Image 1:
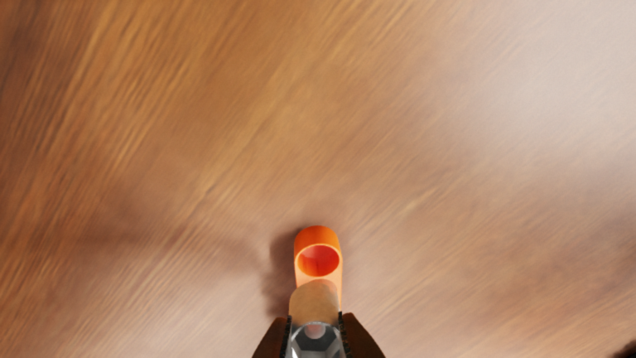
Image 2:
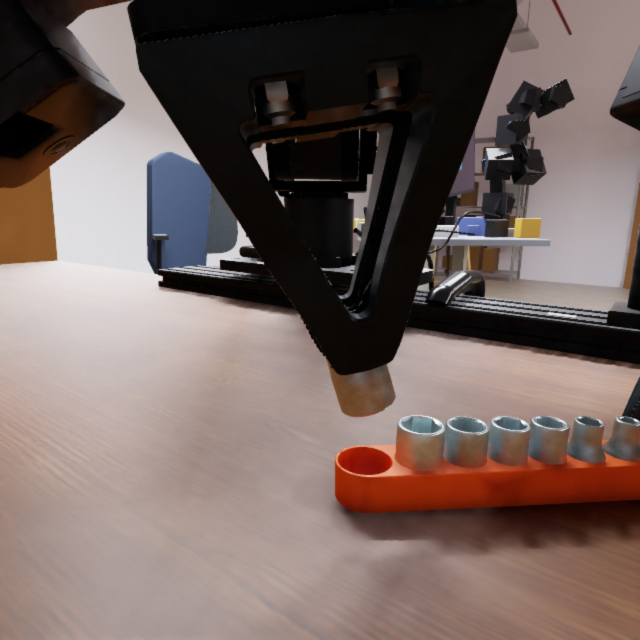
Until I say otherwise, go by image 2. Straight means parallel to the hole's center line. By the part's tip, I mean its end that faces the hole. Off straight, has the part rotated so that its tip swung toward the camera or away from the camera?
Away from the camera
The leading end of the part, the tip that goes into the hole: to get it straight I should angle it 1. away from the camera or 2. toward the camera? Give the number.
2
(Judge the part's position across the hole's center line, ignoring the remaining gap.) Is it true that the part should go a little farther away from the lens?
Yes
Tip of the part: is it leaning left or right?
Right.
